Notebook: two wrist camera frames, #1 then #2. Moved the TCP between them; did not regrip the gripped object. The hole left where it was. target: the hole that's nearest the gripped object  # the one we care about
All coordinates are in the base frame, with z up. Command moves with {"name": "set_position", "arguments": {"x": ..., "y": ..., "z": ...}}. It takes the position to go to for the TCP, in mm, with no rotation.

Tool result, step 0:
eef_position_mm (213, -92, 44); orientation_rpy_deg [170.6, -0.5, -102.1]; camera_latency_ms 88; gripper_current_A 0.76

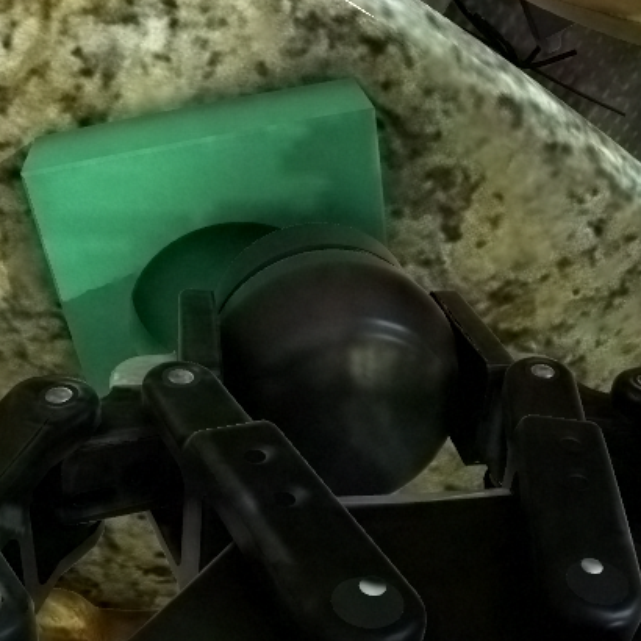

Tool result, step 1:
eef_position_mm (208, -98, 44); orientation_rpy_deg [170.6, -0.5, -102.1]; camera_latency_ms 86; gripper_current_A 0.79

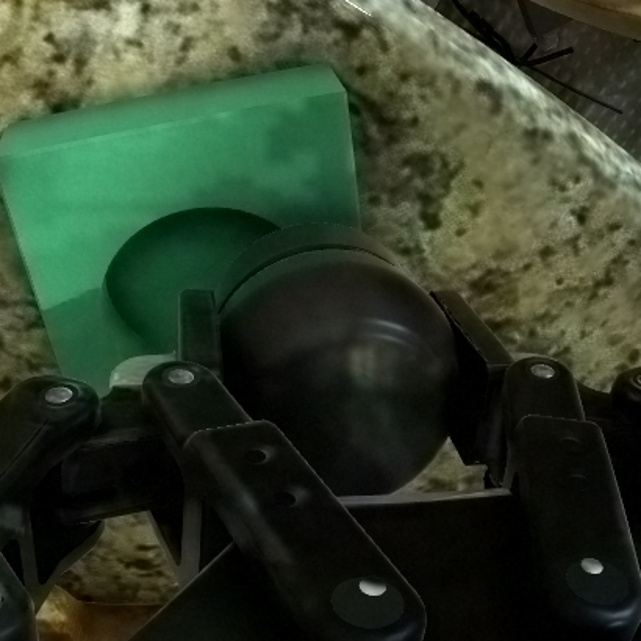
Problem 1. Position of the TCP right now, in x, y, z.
(208, -98, 44)
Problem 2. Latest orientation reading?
[170.6, -0.5, -102.1]
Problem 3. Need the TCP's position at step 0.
(213, -92, 44)
